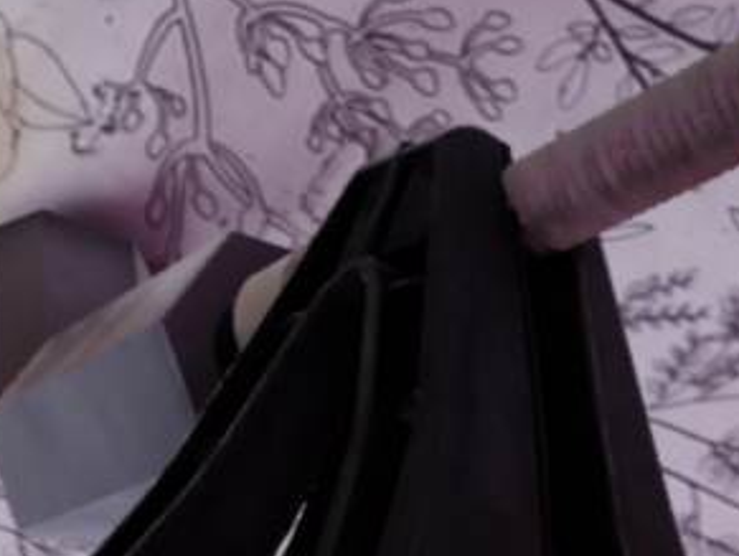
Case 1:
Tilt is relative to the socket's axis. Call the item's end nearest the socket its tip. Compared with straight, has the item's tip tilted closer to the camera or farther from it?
Closer to the camera.
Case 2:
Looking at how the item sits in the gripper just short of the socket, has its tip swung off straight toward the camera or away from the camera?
Its tip has swung 8° toward the camera.
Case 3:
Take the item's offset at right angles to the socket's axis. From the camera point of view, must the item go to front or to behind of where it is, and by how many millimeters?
To behind, 4.4 mm
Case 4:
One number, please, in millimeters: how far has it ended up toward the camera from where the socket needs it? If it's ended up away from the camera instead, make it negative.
+4.4 mm
